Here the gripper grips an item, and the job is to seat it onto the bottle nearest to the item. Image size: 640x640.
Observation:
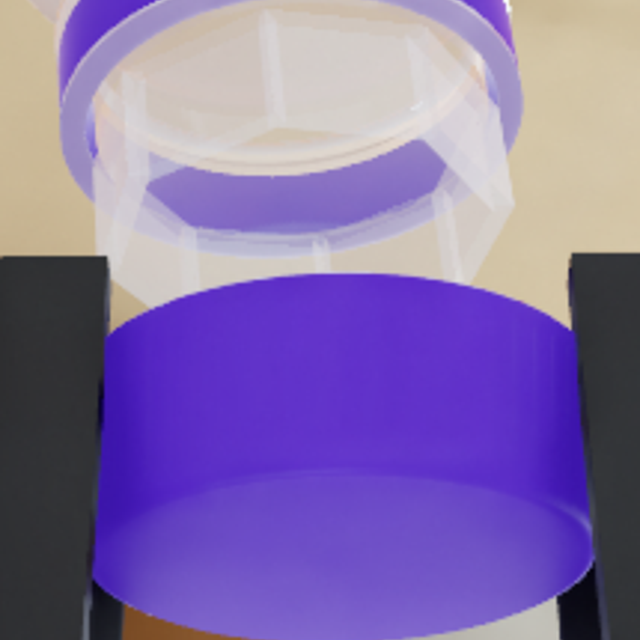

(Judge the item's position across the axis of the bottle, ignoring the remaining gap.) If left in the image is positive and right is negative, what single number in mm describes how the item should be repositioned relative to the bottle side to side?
+1 mm
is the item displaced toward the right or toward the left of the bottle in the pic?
toward the right
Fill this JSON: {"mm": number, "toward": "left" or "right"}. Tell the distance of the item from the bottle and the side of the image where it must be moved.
{"mm": 1, "toward": "left"}
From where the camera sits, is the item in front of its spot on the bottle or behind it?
behind
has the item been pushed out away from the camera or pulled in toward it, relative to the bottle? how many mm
pushed out away from the camera, 1 mm
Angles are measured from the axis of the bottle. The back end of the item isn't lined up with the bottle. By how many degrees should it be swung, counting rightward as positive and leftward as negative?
+5°
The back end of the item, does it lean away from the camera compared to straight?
Yes
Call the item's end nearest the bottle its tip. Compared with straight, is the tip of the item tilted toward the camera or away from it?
The tip is tilted 5° toward the camera.
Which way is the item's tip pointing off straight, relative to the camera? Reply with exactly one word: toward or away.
toward
